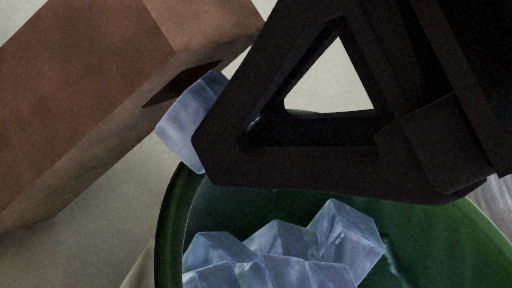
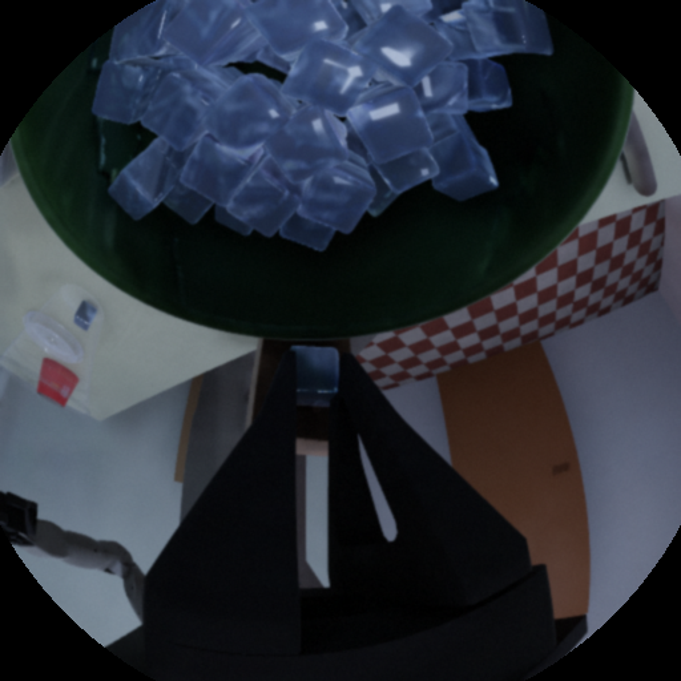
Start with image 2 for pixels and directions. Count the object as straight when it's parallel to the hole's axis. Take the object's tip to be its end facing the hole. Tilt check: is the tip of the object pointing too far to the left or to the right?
right
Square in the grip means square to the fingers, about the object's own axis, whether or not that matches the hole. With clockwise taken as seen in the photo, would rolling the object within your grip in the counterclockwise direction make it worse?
Yes
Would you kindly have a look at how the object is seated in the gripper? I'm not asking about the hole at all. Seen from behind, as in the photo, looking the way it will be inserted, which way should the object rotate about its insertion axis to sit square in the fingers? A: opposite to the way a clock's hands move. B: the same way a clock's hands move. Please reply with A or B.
B
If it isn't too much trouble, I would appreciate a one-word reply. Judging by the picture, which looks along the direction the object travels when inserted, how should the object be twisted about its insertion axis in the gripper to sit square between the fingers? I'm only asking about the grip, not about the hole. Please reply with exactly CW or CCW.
CW
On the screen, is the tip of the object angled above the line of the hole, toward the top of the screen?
Yes
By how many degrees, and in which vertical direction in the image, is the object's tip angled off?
6° up
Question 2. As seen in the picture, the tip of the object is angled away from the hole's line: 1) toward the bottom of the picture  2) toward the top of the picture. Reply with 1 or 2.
2
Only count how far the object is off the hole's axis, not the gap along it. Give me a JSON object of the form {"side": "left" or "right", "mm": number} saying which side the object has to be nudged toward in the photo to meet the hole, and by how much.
{"side": "left", "mm": 3.2}
